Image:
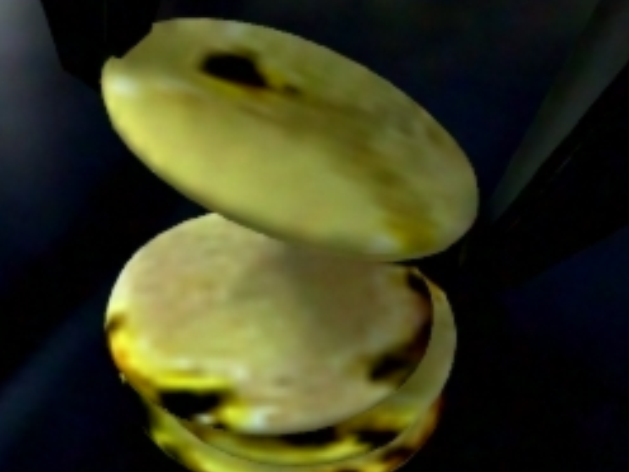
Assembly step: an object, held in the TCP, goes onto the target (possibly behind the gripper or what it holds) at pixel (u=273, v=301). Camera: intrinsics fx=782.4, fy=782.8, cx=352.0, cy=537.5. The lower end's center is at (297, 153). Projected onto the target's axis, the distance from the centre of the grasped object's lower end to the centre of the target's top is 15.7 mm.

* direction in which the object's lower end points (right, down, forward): [-0.33, 0.58, 0.74]
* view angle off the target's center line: 48.6 degrees
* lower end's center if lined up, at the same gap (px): (267, 159)
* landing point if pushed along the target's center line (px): (298, 294)

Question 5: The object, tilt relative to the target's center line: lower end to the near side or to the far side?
near side

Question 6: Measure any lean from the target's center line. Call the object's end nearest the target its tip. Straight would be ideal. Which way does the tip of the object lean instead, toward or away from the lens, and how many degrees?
Toward the lens, 5.2°

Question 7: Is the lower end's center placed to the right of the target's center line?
yes

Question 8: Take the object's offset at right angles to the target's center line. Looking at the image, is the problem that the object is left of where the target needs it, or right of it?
It's right of it.

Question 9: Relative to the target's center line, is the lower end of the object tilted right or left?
left

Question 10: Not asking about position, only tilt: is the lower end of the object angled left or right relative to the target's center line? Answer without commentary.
left

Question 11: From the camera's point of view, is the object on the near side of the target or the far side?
The far side.

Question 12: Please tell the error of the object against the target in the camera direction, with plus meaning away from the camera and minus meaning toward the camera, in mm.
+1.0 mm
